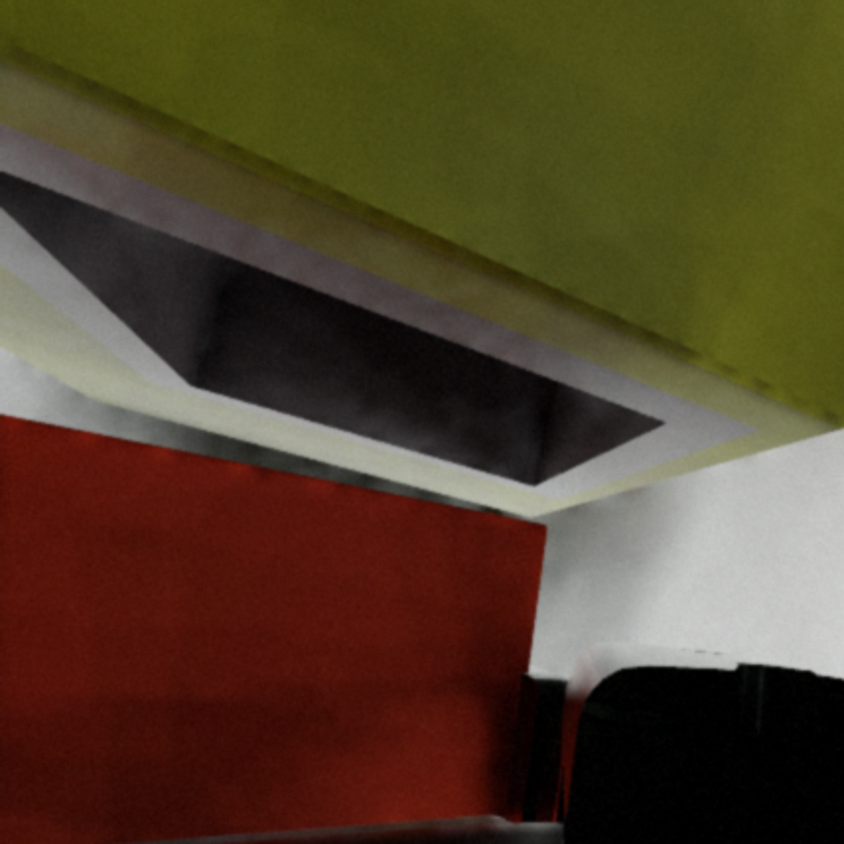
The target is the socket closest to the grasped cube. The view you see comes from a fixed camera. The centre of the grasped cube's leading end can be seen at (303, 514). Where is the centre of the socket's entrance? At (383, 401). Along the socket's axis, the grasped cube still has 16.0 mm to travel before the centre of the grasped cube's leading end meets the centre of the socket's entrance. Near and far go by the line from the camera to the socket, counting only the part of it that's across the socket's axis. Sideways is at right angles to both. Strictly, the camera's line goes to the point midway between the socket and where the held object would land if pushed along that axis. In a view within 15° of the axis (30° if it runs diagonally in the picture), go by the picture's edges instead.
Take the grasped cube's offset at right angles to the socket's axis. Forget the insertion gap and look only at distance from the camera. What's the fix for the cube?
Move it toward the camera.
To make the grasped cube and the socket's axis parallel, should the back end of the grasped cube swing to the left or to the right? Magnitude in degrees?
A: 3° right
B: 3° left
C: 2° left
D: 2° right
B
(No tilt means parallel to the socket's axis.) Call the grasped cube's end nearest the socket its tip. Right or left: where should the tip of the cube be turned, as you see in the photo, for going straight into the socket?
right
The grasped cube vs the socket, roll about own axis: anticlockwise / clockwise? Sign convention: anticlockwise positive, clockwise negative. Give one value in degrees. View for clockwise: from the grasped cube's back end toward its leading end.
-2
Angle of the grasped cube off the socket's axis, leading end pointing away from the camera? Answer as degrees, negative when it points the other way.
6
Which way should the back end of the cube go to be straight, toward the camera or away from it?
Away from the camera, by 6°.
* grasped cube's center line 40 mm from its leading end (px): (242, 815)
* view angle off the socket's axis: 76°
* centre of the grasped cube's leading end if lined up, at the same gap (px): (352, 521)
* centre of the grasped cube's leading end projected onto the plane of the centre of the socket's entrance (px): (332, 406)
